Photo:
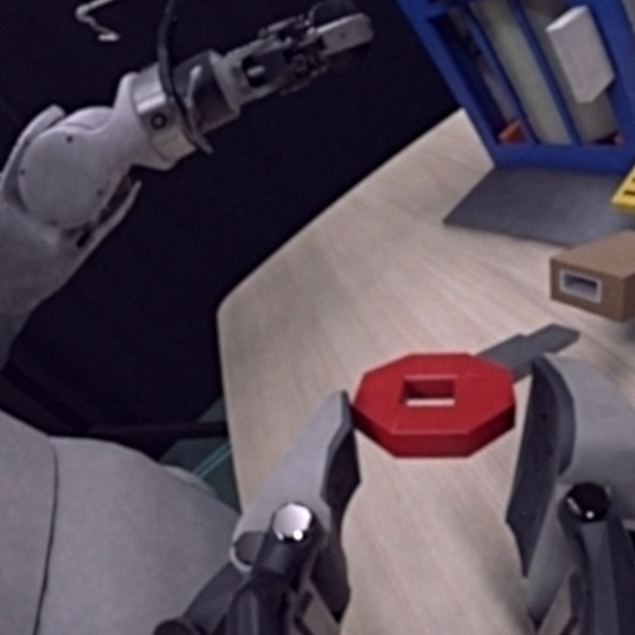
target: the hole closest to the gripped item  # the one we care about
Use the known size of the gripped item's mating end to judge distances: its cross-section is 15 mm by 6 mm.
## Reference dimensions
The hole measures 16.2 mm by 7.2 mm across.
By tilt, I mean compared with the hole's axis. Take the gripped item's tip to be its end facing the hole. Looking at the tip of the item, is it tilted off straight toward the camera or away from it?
Away
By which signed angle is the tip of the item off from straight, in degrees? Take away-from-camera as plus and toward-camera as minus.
+8°
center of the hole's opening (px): [579, 285]
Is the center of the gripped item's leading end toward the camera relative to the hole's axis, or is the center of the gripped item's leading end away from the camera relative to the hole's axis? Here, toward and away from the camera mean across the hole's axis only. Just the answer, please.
away
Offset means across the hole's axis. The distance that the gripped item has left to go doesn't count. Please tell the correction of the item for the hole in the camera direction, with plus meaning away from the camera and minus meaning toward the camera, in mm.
-6.3 mm
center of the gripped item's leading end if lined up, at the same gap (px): [565, 292]
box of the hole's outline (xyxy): [562, 271, 598, 300]
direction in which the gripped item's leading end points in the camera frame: [0.74, -0.30, 0.59]
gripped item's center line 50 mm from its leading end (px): [473, 380]
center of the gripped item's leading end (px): [569, 329]
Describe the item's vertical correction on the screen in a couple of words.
Move it up
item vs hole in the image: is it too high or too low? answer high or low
low
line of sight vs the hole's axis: 42°
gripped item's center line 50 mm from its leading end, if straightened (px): [461, 384]
